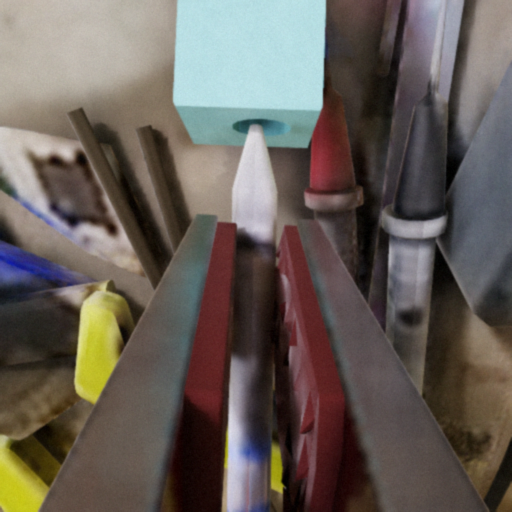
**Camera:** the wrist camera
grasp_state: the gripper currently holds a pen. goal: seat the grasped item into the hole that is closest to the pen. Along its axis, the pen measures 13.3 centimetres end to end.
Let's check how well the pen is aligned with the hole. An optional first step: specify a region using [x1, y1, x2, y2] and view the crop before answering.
[140, 80, 370, 310]
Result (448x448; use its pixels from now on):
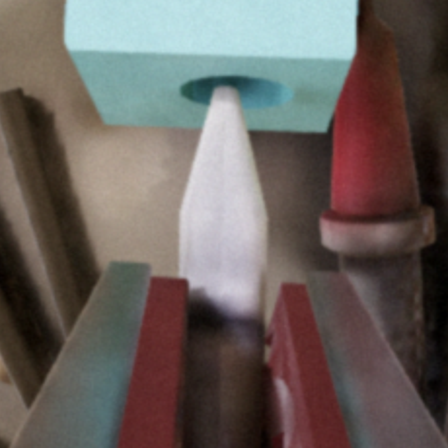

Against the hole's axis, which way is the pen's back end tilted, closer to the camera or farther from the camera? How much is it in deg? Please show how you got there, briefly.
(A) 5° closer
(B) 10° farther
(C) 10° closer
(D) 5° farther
If it were straight, the pen would be seen about 73° from end-on
It's seen about 78° from end-on
Its back end leans 78 - 73 = 5° farther from the camera, so its leading end points closer to the camera
=> D

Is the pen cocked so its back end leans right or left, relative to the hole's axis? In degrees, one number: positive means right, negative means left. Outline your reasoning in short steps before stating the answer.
Leading end at (226, 86)
20 mm back along its center line: (221, 328)
If it were straight, that would be at (216, 328)
The difference has a component of 4.1 px right
At about 12.09 px/mm, that's 4.1 / 12.09 = 0.3 mm
Its back end leans asin(0.3 / 20) = 1° that way, so its leading end points left
=> +1

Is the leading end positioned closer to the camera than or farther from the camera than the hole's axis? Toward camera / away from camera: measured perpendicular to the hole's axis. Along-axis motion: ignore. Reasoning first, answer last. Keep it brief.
Leading end at (226, 86), hole at (236, 93)
Gap along the axis ≈ 0.4 mm
Pushed straight in, it lands at (226, 81)
Its miss has a component of 10.9 px closer to the camera
Scale that way ≈ 3.67 px/mm
Offset = 10.9 / 3.67 = 3.0 mm
=> closer

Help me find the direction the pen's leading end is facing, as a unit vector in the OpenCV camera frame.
[0.02, -1.00, -0.06]

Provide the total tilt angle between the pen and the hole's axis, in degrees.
6°
